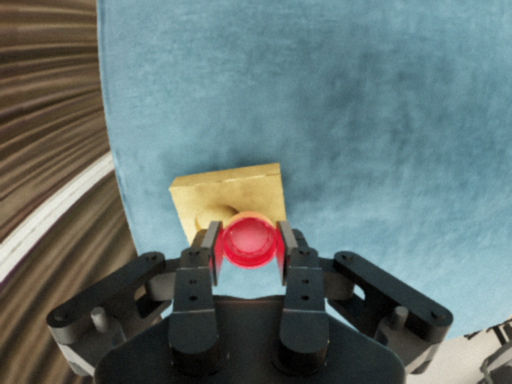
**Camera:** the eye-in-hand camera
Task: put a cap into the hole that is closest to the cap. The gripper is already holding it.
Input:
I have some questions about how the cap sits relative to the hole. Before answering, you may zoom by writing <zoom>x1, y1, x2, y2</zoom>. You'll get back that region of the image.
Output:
<zoom>140, 130, 340, 330</zoom>
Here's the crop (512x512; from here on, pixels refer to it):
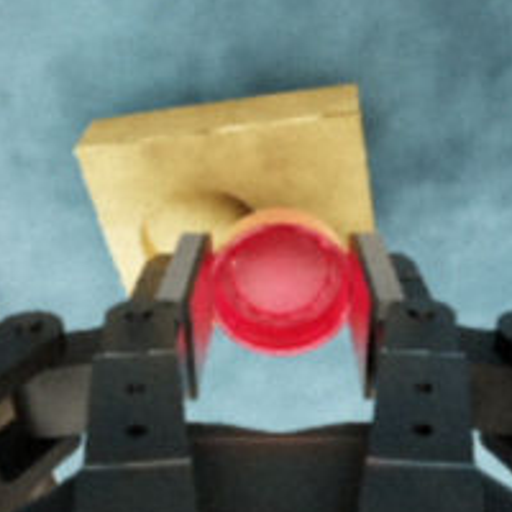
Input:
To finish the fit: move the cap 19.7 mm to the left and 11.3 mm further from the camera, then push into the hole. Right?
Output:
No. Swing the cap's back end 14° further from the camera, pivoting on its leading end. Then make that move, and push it straight in.
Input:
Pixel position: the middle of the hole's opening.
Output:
(204, 244)
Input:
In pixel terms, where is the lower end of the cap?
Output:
(279, 270)
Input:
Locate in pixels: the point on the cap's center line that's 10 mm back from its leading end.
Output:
(280, 289)
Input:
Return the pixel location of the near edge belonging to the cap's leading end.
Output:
(292, 207)
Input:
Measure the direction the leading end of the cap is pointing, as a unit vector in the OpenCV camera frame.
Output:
[-0.04, -0.27, 0.96]
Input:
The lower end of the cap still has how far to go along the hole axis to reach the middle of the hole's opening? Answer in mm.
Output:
19.1 mm
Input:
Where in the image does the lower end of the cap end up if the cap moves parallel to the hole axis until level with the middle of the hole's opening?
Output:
(284, 224)
